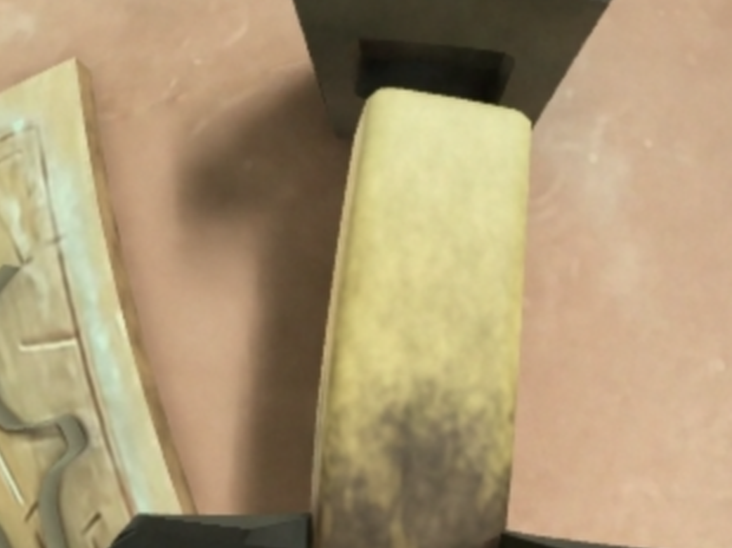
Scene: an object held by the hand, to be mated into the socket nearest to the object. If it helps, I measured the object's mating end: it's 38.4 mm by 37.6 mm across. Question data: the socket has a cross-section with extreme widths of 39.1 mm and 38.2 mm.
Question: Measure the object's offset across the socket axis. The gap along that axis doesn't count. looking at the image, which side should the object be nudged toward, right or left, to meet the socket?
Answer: left
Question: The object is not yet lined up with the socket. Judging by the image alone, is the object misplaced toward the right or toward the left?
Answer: Toward the right
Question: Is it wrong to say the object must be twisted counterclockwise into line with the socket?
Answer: No
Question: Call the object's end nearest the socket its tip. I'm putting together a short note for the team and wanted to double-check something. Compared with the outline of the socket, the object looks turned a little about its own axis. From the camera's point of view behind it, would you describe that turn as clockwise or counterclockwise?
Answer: Clockwise
